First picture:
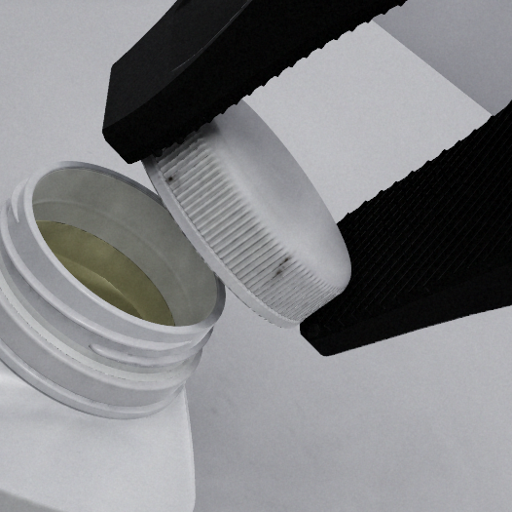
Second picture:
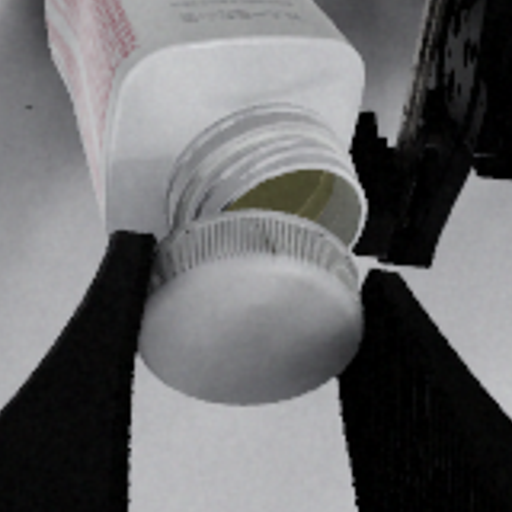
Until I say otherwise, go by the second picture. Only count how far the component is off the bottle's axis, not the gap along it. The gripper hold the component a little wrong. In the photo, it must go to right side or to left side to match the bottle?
Right side

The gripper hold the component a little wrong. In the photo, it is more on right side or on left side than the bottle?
Left side

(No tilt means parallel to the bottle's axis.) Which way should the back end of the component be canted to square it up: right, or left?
It should be canted right.

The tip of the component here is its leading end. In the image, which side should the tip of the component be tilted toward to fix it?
Left

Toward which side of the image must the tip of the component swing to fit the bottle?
Left
